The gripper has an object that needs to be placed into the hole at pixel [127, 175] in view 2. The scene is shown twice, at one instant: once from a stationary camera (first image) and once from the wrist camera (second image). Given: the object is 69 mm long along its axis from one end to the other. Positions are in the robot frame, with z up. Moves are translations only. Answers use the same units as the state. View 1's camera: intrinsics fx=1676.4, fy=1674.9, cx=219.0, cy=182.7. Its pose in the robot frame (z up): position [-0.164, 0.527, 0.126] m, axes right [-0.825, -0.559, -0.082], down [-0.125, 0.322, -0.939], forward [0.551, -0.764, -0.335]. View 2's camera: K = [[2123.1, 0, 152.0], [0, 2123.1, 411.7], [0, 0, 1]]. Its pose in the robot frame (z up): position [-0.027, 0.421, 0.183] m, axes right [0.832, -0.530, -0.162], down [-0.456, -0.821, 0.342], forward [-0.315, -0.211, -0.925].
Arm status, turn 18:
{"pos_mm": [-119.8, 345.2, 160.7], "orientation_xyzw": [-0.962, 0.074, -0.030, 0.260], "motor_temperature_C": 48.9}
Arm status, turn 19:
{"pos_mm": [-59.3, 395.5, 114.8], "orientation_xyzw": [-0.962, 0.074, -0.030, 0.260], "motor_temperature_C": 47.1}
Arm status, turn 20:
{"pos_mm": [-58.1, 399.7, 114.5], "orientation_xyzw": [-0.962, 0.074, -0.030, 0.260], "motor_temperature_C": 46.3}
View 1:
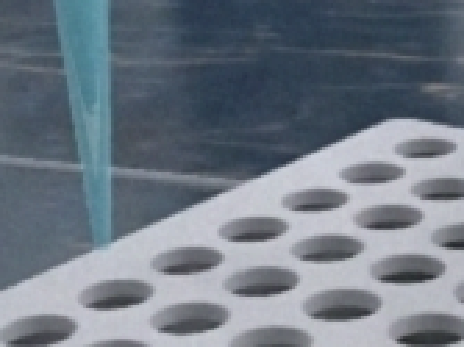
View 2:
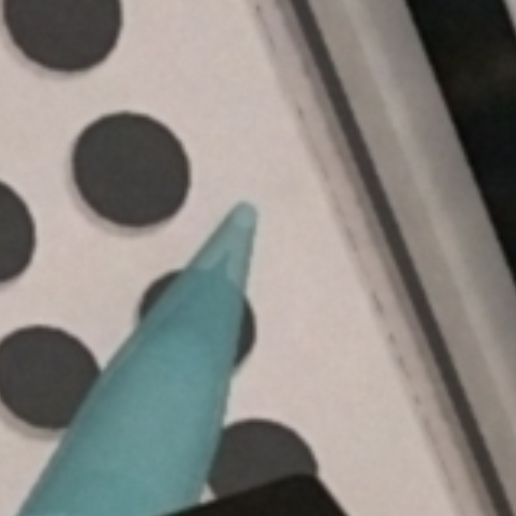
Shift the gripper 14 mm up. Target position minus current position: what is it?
[0.0, 0.0, 14.0]

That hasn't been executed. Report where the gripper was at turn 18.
[-119.8, 345.2, 160.7]
